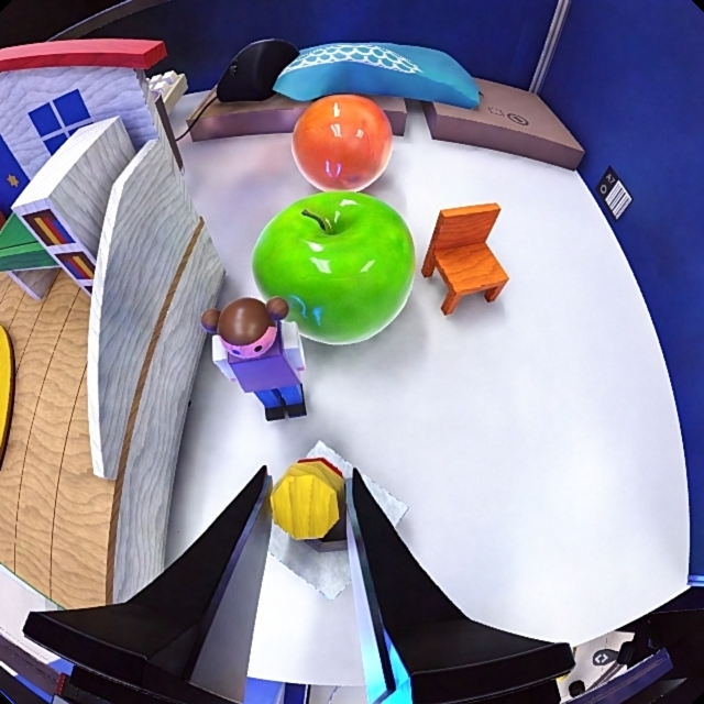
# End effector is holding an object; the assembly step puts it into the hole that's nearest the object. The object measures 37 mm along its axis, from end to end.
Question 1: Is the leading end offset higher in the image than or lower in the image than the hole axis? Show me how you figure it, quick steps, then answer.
Leading end at [315, 485], hole at [330, 514]
Gap along the axis ≈ 4.8 mm
Pushed straight in, it lands at [316, 485]
Its miss has a component of 28.8 px up in the image
Scale that way ≈ 2.5 px/mm
Offset = 28.8 / 2.5 = 11.5 mm
So: Higher

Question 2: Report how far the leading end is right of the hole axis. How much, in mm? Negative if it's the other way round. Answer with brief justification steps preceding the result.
Leading end at [315, 485], hole at [330, 514]
Gap along the axis ≈ 4.8 mm
Pushed straight in, it lands at [316, 485]
Its miss has a component of 14.4 px left
Scale that way ≈ 2.58 px/mm
Offset = 14.4 / 2.58 = 5.6 mm
So: -5.6

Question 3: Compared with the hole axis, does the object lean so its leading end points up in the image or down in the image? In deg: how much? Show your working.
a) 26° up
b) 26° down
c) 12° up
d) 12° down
Leading end at [315, 485]
30 mm back along its center line: [307, 502]
If it were straight, that would be at [307, 482]
The difference has a component of 20.3 px down in the image
At about 3.36 px/mm, that's 20.3 / 3.36 = 6.0 mm
Its back end leans asin(6.0 / 30) = 12° that way, so its leading end points up in the image
So: c

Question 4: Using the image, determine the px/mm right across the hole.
2.6

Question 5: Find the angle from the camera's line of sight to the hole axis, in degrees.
4°

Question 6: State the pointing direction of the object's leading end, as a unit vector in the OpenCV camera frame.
[-0.03, 0.22, 0.98]

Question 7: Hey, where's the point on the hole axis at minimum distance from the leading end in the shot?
[329, 515]
